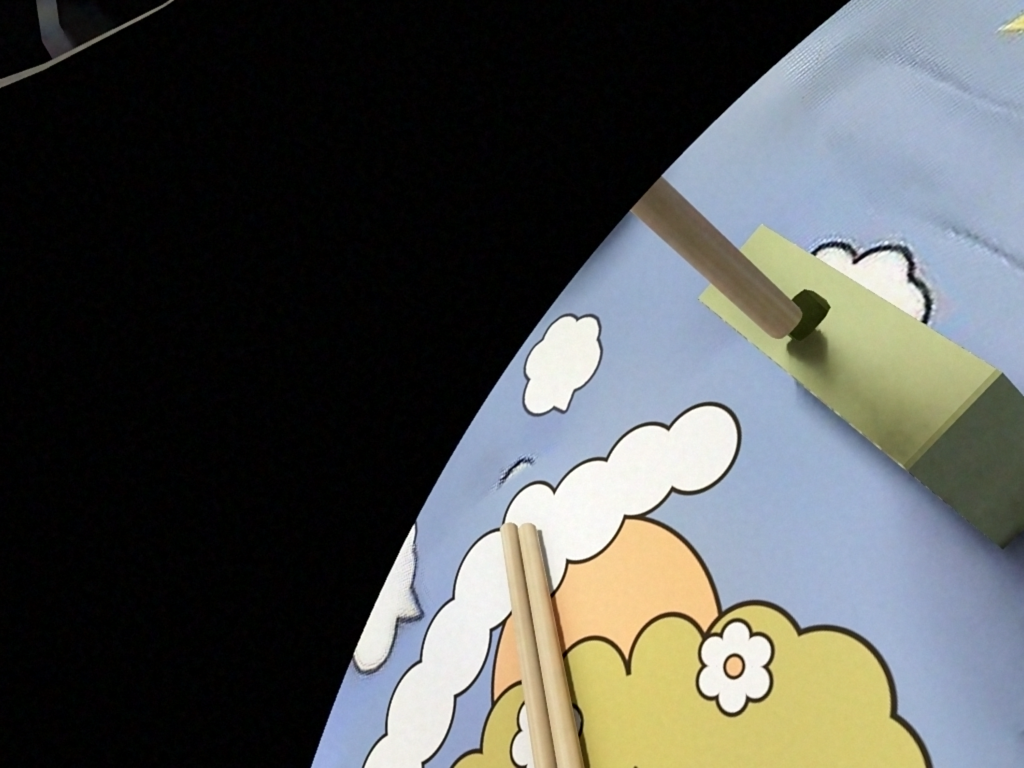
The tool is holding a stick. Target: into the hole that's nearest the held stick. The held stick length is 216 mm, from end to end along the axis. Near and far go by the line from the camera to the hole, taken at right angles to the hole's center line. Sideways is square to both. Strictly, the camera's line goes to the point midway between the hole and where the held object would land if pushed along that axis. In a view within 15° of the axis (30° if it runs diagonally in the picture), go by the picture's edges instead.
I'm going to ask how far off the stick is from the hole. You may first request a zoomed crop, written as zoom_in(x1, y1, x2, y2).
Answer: zoom_in(650, 200, 890, 440)
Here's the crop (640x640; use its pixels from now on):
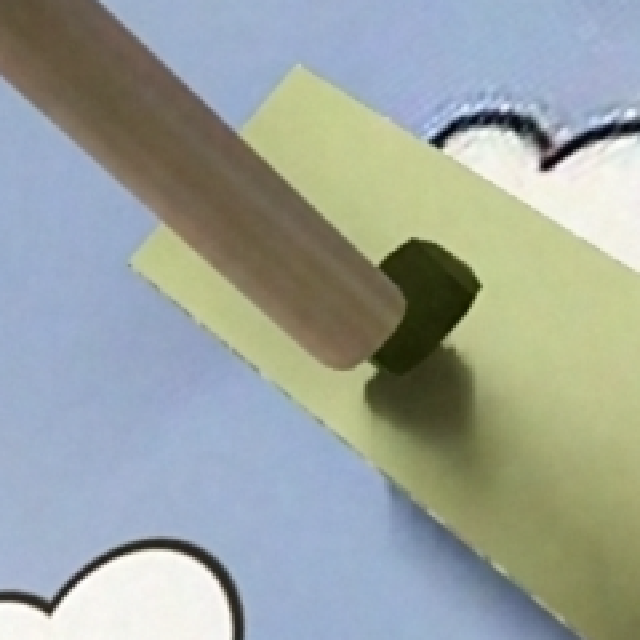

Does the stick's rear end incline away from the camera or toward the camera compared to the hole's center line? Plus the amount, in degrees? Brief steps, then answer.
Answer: If it were straight, the stick would be seen about 44° from end-on
It's seen about 47° from end-on
Its rear end leans 47 - 44 = 3° away from the camera, so its bottom points toward the camera
So: 3° away

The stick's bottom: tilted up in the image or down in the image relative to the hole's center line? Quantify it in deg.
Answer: 1° down

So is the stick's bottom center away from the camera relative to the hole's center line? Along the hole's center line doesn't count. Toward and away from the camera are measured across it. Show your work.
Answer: Bottom at x=358, y=326, hole at x=406, y=305
Gap along the axis ≈ 5.8 mm
Pushed straight in, it lands at x=406, y=369
Its miss has a component of 45.4 px toward the camera
Scale that way ≈ 11.83 px/mm
Offset = 45.4 / 11.83 = 3.8 mm
So: no
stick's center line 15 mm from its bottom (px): x=218, y=196
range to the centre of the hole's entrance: 15.9 cm
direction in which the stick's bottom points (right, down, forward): [0.71, 0.47, 0.53]
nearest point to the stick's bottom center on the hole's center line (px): x=358, y=261
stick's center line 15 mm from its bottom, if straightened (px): x=222, y=206
